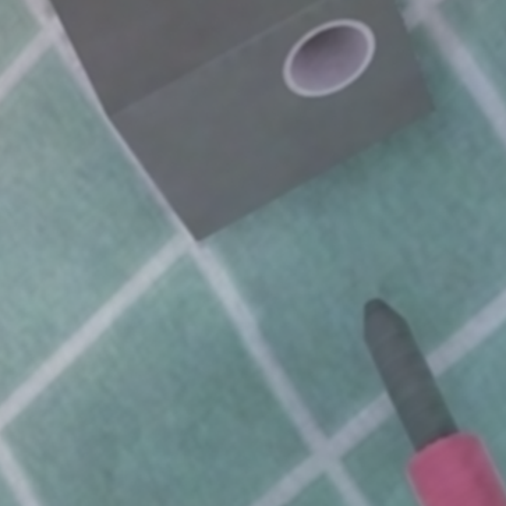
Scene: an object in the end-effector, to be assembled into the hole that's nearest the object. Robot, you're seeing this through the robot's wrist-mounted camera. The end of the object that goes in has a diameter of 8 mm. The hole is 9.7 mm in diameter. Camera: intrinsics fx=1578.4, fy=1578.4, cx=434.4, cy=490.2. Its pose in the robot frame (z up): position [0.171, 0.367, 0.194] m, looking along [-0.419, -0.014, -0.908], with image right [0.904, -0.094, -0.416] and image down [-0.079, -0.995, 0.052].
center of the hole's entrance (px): (329, 58)
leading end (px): (372, 302)
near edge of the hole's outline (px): (316, 33)
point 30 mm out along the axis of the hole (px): (443, 254)
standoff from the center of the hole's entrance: 34.5 mm
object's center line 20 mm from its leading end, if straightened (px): (458, 458)
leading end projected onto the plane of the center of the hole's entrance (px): (242, 67)
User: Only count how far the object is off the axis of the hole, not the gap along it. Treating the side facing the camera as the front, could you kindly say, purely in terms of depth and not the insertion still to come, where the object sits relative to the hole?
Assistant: In front of it
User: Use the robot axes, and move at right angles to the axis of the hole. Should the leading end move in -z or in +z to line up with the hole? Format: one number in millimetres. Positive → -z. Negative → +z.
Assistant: 8.6
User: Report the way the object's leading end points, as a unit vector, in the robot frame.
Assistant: [-0.46, 0.84, -0.28]
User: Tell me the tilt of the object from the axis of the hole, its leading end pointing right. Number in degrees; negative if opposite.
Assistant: 3
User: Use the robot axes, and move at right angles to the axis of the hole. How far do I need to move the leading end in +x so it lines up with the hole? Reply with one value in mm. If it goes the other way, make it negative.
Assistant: 6.4
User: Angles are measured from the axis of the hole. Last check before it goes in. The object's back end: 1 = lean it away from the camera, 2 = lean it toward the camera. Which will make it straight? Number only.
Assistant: 1
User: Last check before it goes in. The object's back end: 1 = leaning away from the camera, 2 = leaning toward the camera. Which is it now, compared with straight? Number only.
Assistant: 2
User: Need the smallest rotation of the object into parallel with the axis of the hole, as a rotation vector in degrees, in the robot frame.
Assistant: [2, 2, 2]
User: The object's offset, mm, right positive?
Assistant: -9.0 mm
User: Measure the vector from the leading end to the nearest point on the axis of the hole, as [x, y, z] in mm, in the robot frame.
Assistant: [6.4, 1.4, -8.6]
